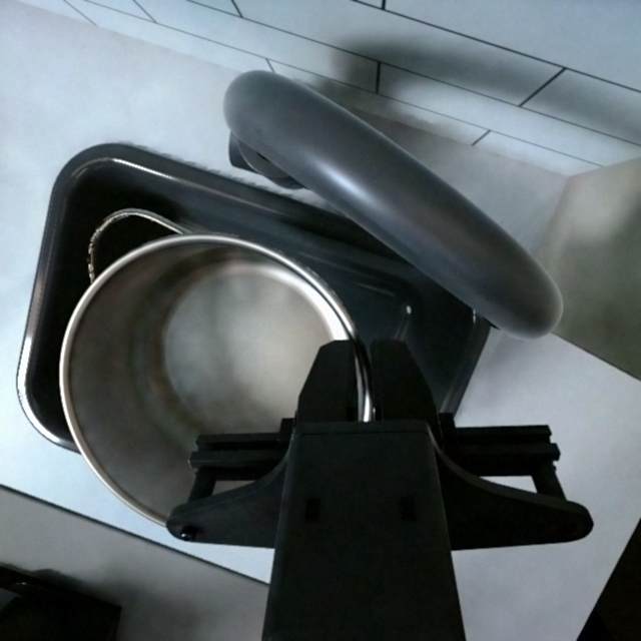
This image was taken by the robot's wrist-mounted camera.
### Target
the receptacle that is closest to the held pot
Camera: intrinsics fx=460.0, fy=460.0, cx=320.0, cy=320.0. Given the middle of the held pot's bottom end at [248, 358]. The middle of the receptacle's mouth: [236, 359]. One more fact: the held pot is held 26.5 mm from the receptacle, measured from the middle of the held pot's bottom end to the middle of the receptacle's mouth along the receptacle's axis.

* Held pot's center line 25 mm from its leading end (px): [232, 374]
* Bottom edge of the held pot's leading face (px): [251, 449]
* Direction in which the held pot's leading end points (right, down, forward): [0.11, -0.19, 0.97]
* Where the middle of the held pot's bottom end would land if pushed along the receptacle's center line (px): [260, 345]

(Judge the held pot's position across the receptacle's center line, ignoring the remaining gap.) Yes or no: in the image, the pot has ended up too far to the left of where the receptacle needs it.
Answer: No

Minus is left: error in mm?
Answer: 13.7 mm

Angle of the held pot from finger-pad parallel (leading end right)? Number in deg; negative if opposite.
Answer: 0

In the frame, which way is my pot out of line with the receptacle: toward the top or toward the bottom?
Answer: top

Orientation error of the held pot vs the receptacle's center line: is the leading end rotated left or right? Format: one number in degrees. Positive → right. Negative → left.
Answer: 0

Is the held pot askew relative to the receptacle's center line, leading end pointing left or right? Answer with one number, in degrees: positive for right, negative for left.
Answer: 0
